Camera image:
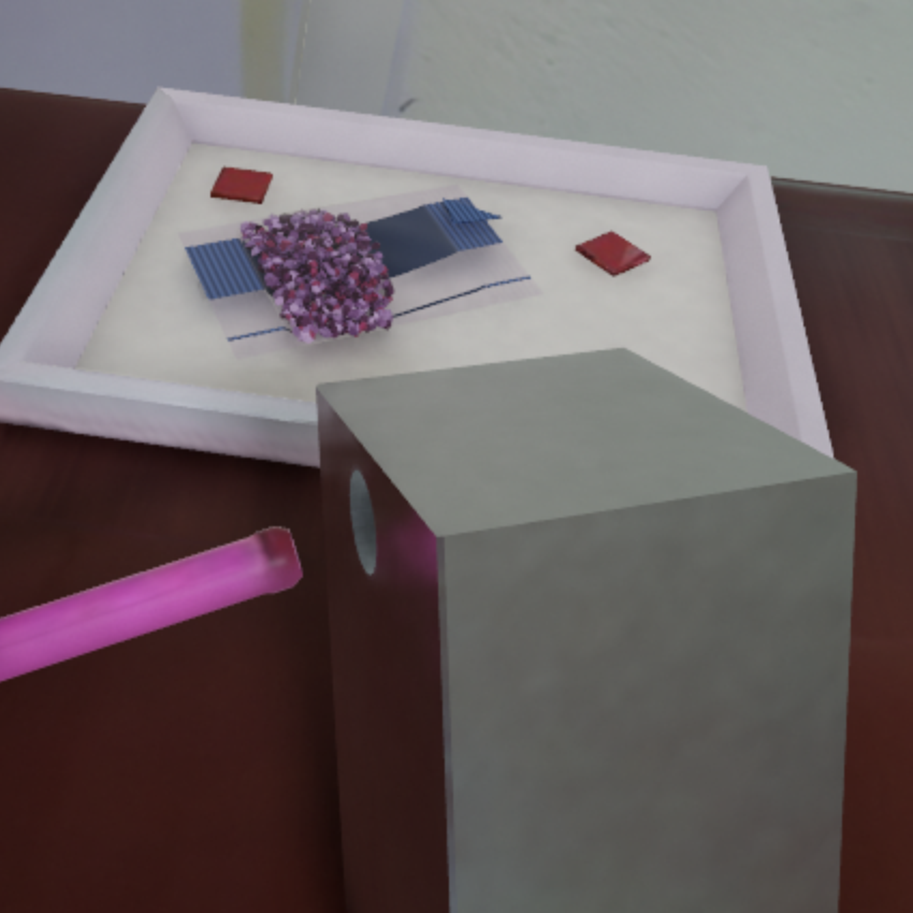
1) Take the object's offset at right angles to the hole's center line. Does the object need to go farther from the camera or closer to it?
Closer to the camera, by 3 mm.

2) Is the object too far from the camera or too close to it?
Too far from the camera, by 3 mm.

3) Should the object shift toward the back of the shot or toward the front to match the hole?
Toward the front

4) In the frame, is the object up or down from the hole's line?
It's down from the line in the frame.

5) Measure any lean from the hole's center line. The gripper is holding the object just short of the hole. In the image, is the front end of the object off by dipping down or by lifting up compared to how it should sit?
up

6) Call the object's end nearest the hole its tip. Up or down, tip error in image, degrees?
Up 9.4°

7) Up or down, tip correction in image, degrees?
Down 9.4°

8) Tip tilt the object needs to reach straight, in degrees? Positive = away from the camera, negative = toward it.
+11.0°
